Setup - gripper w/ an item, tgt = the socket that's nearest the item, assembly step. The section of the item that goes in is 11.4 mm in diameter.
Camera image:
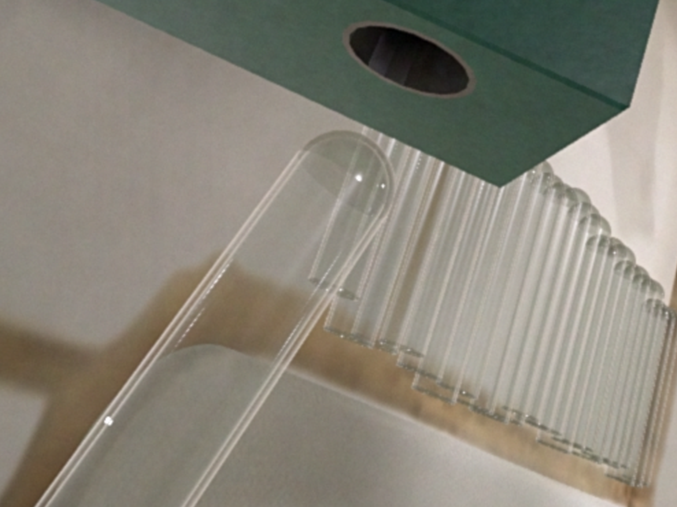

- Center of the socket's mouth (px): (407, 61)
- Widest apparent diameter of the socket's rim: 129 px
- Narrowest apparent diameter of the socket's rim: 52 px
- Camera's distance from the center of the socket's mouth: 9.8 cm
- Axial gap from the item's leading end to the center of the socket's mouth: 8.8 mm
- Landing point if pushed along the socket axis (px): (400, 72)
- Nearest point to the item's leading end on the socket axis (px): (378, 133)
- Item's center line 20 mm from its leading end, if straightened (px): (295, 324)

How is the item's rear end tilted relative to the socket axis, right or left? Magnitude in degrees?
12 deg left

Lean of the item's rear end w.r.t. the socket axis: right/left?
Left

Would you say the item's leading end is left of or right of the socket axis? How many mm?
0.3 mm left

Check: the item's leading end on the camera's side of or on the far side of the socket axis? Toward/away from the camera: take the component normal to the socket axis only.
Far side

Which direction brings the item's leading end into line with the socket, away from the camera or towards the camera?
Towards
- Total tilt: 12 deg
